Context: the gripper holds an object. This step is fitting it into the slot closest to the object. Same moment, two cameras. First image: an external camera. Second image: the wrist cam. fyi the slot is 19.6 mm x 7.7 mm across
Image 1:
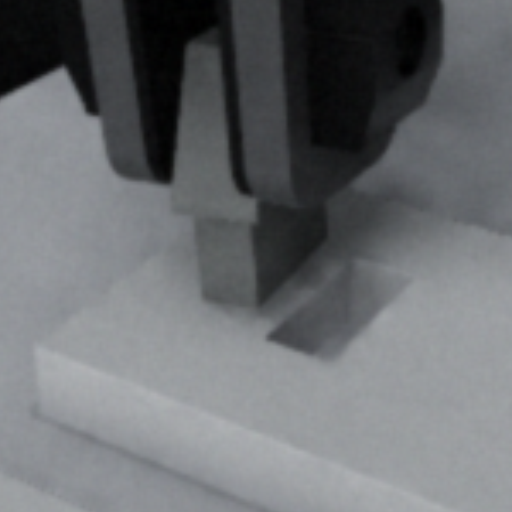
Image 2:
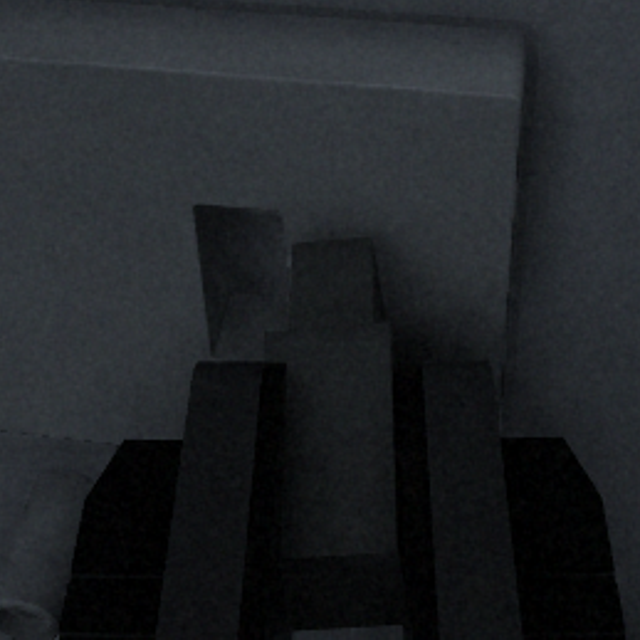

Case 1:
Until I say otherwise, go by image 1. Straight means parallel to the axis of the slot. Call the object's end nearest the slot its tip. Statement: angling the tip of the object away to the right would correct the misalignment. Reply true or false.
false
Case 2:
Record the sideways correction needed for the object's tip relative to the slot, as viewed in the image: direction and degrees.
Left, 6°
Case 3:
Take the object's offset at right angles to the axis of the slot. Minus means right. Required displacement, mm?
-8 mm
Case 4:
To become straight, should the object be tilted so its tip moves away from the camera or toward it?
It should be tilted so its tip moves away from the camera.
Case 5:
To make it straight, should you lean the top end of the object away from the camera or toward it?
toward
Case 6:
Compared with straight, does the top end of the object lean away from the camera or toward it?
away
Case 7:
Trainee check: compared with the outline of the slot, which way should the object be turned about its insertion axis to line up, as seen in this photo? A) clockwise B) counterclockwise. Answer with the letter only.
A
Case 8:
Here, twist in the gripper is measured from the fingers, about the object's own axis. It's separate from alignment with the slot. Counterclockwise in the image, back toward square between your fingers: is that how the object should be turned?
No
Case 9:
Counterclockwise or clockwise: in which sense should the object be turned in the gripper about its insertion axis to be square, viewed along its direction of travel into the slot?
Clockwise
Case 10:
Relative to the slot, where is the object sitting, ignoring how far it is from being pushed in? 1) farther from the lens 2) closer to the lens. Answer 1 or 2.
1
